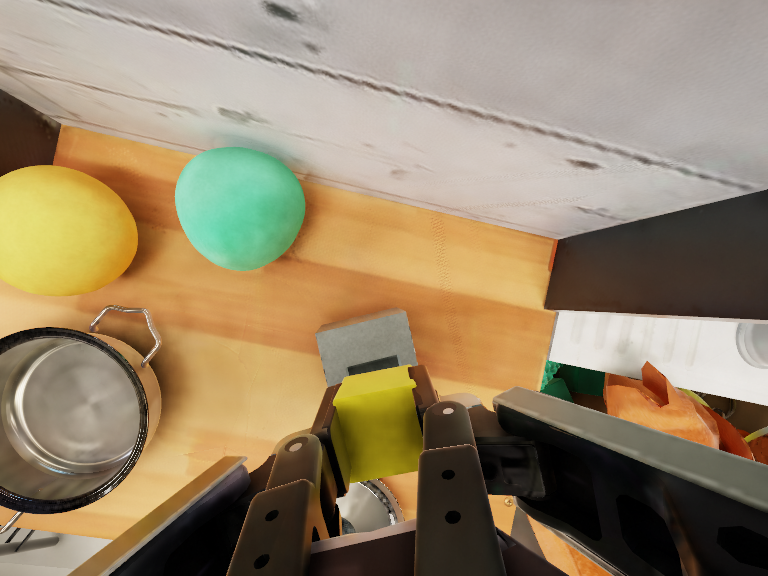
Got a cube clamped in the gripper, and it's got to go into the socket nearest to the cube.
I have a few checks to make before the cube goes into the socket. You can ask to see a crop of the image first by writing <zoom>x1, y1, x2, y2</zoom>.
<zoom>330, 280, 510, 460</zoom>
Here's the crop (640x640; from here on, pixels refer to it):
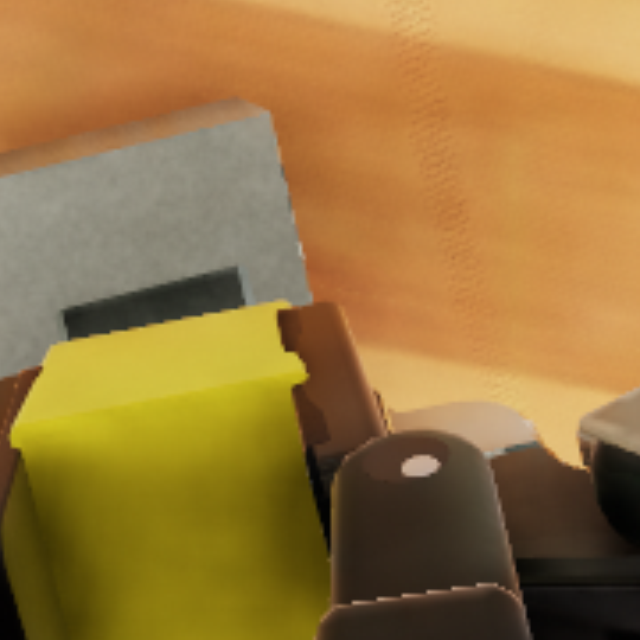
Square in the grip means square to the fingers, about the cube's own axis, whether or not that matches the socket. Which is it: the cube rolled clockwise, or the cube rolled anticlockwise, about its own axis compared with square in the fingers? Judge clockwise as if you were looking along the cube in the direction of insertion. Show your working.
Across its leading end, its midline runs from (72, 462) to (313, 416)
Square in the fingers, that would run from (73, 468) to (312, 411)
So it's rolled about 3° clockwise
So: clockwise
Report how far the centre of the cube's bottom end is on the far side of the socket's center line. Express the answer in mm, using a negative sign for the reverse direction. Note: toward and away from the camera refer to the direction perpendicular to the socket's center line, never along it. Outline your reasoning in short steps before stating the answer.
Leading end at (192, 439), socket at (172, 382)
Gap along the axis ≈ 43.8 mm
Pushed straight in, it lands at (166, 341)
Its miss has a component of 40.8 px nearer to the camera
Scale that way ≈ 6.4 px/mm
Offset = 40.8 / 6.4 = 6.4 mm
So: -6.4
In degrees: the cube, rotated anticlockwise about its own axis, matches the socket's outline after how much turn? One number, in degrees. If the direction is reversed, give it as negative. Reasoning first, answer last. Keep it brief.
Across its leading end, its midline runs from (72, 462) to (313, 416)
Matched to the socket, that would run from (72, 466) to (312, 413)
So it's rolled about 2° clockwise
So: +2
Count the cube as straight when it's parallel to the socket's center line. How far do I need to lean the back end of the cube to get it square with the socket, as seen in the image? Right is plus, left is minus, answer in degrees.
6°
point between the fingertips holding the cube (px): (185, 433)
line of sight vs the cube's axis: 20 deg
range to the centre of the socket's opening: 19.5 cm
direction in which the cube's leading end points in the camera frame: [0.02, -0.02, 1.00]
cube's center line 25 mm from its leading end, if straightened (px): (216, 528)
